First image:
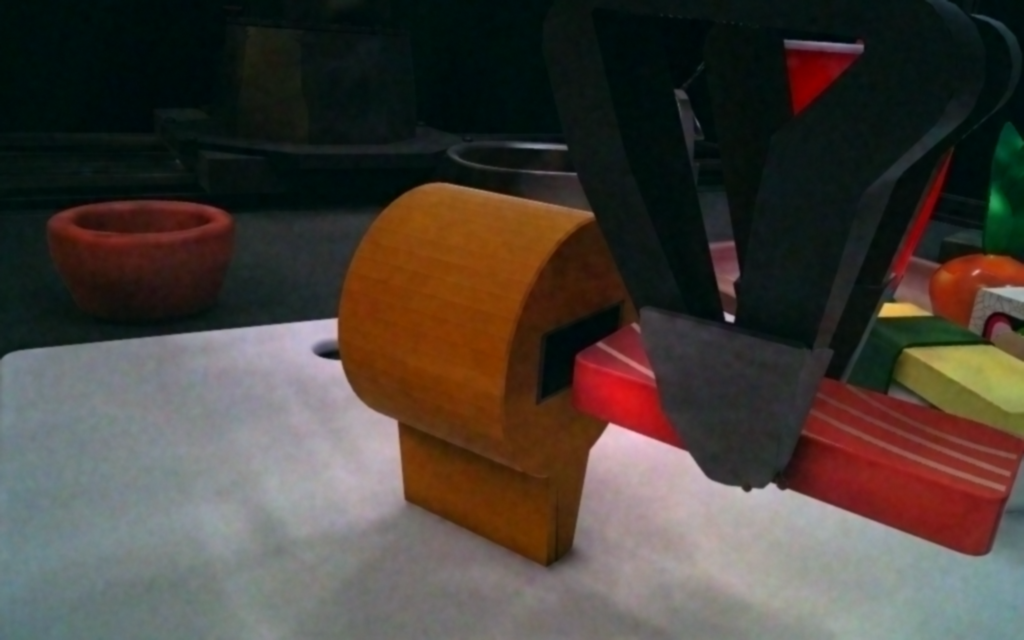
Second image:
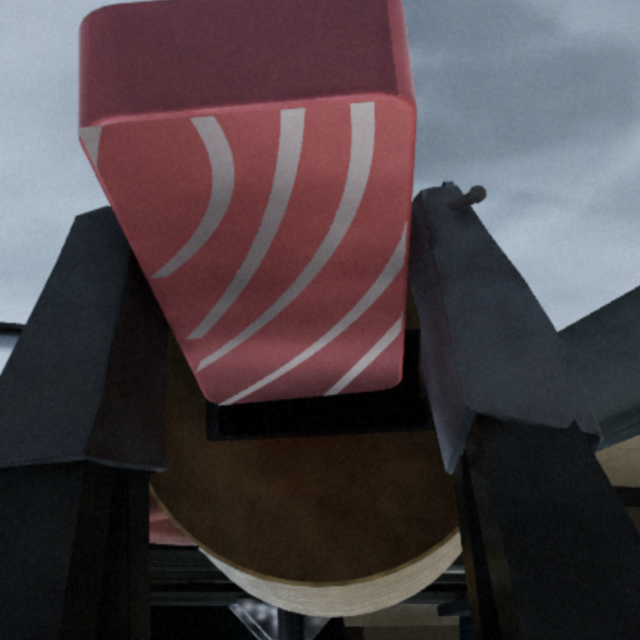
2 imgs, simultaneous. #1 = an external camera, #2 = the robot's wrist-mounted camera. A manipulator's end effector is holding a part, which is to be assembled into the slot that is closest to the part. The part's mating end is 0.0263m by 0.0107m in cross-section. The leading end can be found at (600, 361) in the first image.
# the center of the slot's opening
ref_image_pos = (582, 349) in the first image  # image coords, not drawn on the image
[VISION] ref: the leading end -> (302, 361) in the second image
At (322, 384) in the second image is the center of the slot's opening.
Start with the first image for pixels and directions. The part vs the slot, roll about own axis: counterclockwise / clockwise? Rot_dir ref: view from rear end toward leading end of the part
counterclockwise
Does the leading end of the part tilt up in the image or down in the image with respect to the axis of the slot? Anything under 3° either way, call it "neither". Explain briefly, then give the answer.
Leading end at (600, 361)
50 mm back along its center line: (848, 443)
If it were straight, that would be at (849, 438)
The difference has a component of 5.1 px down in the image
At about 5.77 px/mm, that's 5.1 / 5.77 = 0.9 mm
Its rear end leans asin(0.9 / 50) = 1° that way, so its leading end points up in the image
Answer: neither
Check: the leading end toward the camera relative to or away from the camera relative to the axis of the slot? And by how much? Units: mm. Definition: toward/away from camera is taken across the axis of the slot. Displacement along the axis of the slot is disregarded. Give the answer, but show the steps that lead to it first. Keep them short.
The first image: leading end at (600, 361), slot at (582, 349)
The second image: leading end at (302, 361), slot at (322, 384)
Let g be the gap along the axis, d the offset away from the first image's camera, and s the offset downward in the first image
s ≈ 1.3 mm
In the first image it looks 4.2 mm out along the axis: 0.89 g + 0.46 d = 4.2
In the second image it looks -2.1 mm across the axis (right is positive): -0.86 d + 0.51 s = -2.1
Solving: g = 3.1 mm, d = 3.2 mm
Answer: 3.2 mm away
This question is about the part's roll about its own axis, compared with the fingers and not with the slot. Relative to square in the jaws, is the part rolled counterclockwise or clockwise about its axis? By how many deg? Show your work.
Across its leading end, its midline runs from (598, 384) to (603, 337)
Square in the fingers, that would run from (597, 385) to (603, 337)
So it's rolled about 2° counterclockwise
Answer: 2° counterclockwise
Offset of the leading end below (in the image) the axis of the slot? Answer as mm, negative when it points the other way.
1.3
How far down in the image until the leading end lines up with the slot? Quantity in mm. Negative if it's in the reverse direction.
-1.3
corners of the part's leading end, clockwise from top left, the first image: (570, 355), (632, 321), (627, 366), (565, 405)
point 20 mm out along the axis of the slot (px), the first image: (672, 376)
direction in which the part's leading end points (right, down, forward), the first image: [-0.81, -0.26, 0.53]
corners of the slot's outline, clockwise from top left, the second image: (218, 344), (422, 334), (428, 424), (218, 435)
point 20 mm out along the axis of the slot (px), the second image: (313, 337)
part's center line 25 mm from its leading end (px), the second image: (289, 293)
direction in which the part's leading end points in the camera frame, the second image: [0.02, 0.37, 0.93]
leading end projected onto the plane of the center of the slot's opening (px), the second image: (304, 368)
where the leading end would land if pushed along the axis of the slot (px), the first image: (587, 357)
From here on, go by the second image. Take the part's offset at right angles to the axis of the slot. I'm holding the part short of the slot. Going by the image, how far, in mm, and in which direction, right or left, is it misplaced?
2.0 mm, left
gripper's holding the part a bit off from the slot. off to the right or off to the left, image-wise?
to the left
